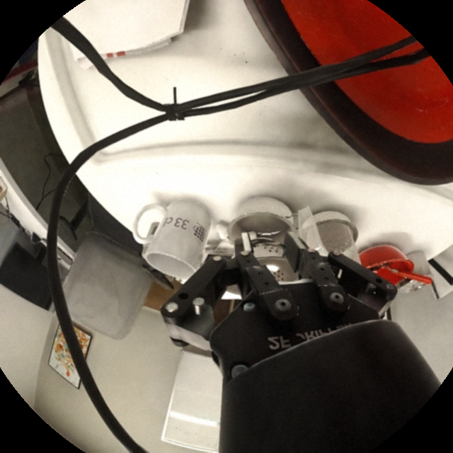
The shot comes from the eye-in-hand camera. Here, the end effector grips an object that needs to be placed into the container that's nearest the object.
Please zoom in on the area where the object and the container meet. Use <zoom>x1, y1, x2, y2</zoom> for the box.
<zoom>180, 170, 320, 310</zoom>
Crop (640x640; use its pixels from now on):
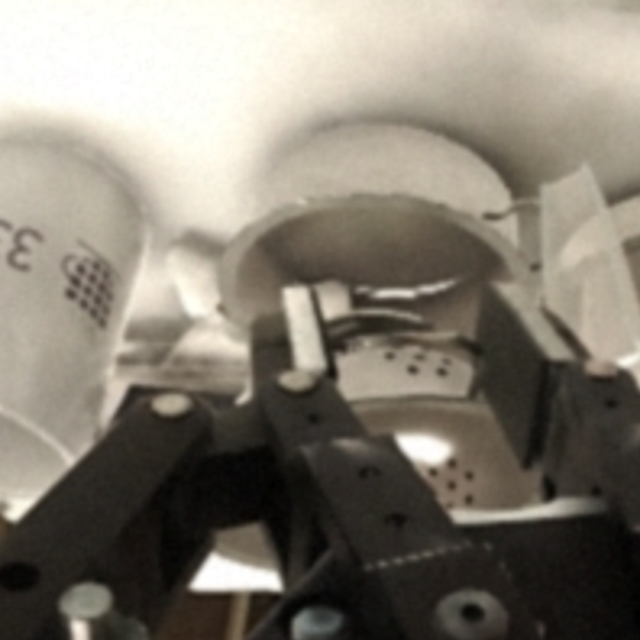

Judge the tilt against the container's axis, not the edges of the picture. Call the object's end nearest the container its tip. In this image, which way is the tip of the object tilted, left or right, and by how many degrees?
Left, 11 degrees

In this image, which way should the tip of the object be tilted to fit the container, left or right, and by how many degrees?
Right, 11 degrees

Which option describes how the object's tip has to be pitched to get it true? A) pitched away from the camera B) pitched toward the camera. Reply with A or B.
B

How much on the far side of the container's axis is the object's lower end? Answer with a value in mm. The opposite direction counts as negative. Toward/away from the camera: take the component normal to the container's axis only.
-12.4

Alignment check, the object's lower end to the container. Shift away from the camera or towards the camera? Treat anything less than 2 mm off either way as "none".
away
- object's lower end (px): (355, 373)
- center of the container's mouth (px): (375, 304)
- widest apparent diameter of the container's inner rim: 289 px
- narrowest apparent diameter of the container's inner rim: 172 px
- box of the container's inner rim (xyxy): [232, 206, 520, 379]
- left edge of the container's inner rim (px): (232, 291)
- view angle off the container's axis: 54°
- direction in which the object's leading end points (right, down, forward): [0.00, -0.74, 0.67]
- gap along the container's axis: 32.8 mm
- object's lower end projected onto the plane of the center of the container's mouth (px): (365, 279)
